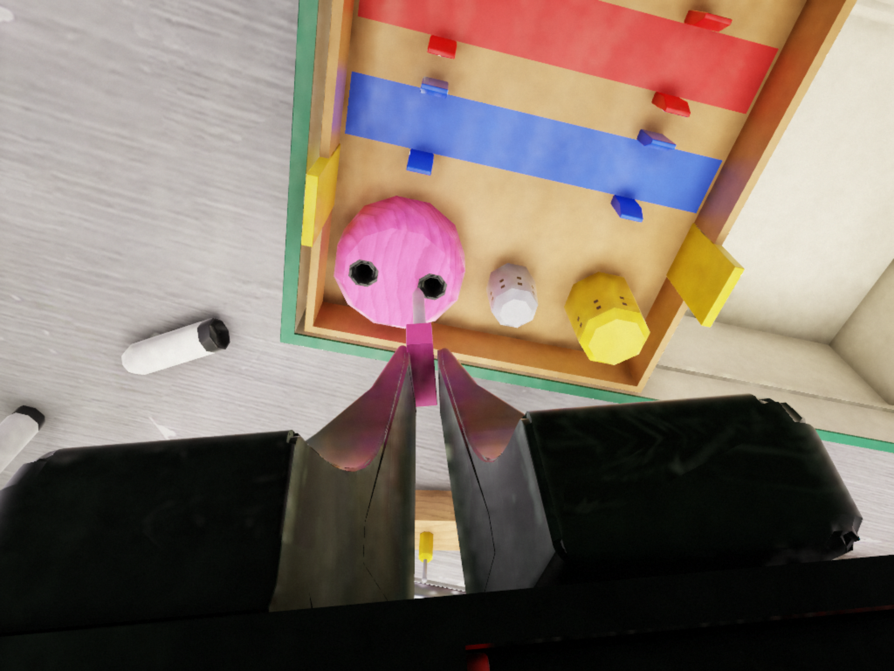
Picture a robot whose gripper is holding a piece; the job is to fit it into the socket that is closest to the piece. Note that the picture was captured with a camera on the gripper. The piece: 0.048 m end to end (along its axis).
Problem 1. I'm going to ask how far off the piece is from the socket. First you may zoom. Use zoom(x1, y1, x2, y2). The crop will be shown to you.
zoom(350, 250, 450, 350)
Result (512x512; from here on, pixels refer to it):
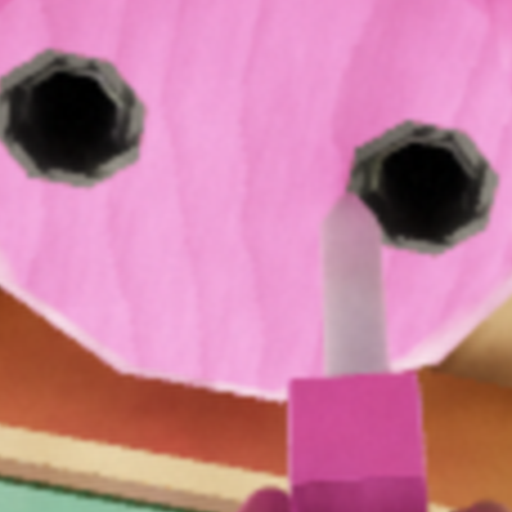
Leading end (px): x=348, y=202
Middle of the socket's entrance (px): x=421, y=189
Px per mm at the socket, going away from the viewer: 12.9
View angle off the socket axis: 28.9°
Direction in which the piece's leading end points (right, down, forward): [-0.07, -0.56, 0.82]
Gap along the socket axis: 2 mm
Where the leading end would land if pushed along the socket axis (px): x=349, y=190
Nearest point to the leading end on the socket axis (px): x=421, y=201
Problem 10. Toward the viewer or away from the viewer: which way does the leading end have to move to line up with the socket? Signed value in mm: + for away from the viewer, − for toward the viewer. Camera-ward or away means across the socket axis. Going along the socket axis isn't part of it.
-1
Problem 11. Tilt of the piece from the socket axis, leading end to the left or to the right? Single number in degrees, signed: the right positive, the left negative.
-4.7
